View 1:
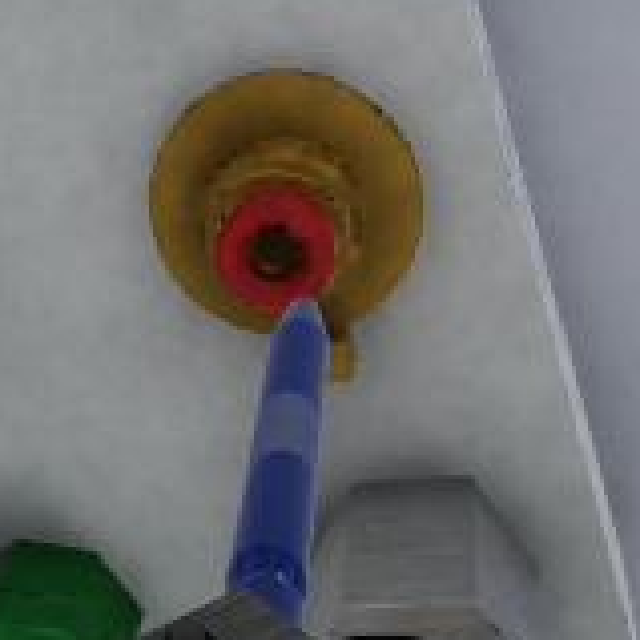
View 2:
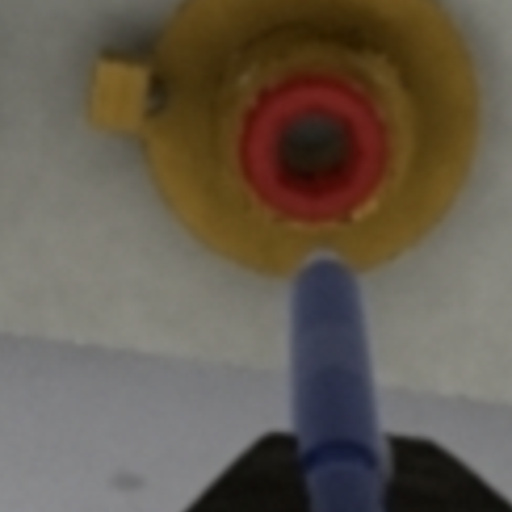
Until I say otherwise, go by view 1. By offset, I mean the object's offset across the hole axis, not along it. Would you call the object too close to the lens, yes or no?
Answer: Yes

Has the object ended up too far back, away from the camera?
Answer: No

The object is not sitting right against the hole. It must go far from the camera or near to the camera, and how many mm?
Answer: Far from the camera, by 4.6 mm.

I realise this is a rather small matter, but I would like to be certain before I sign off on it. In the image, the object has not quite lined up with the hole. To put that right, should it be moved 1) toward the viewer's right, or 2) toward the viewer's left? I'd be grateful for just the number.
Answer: 2

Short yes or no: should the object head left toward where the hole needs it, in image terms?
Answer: Yes

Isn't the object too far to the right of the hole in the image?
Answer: Yes
